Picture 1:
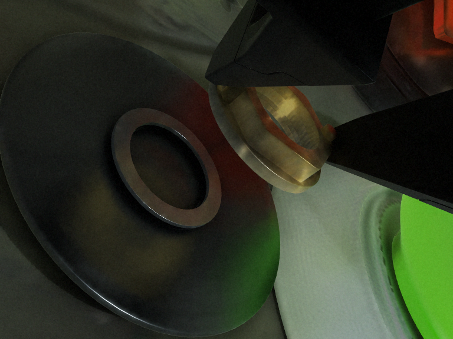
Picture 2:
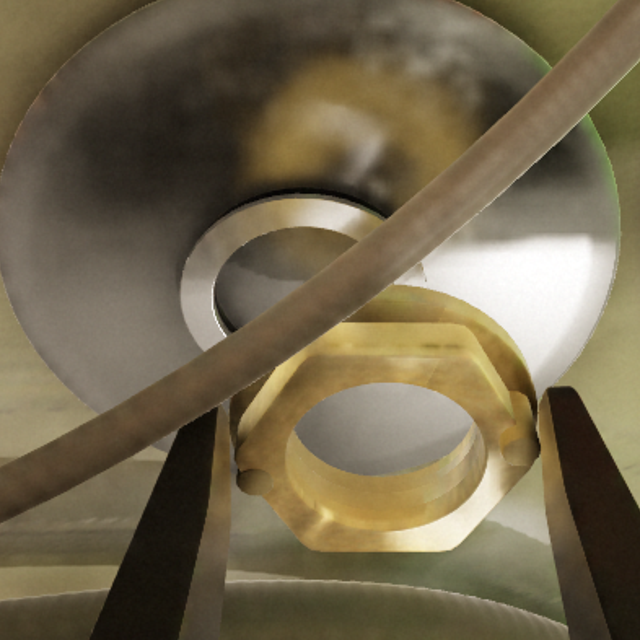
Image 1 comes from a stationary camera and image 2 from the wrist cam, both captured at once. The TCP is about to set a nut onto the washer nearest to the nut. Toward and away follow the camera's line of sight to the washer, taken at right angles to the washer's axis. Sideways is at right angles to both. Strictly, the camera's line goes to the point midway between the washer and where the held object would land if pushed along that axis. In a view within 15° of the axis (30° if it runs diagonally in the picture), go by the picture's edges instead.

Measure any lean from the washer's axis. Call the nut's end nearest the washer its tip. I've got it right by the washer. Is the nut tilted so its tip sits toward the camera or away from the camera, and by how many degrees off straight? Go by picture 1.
Tip toward the camera, 2.5°

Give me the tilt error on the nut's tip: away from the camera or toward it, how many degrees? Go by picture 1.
Toward the camera, 2.5°

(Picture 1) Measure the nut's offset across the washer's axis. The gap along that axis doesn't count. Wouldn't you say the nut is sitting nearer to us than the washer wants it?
No

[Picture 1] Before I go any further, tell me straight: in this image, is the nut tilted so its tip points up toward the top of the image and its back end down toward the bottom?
No
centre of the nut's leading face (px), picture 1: (262, 131)
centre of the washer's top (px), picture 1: (172, 164)
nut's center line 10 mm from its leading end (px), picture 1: (286, 112)
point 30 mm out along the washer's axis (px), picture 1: (235, 114)
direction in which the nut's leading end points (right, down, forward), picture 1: [-0.67, 0.54, 0.51]
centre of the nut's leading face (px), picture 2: (382, 407)
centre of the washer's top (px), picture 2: (304, 302)
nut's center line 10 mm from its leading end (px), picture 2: (385, 456)
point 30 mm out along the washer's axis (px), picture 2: (300, 427)
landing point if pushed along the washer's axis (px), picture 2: (374, 287)
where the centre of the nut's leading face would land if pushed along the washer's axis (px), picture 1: (201, 176)
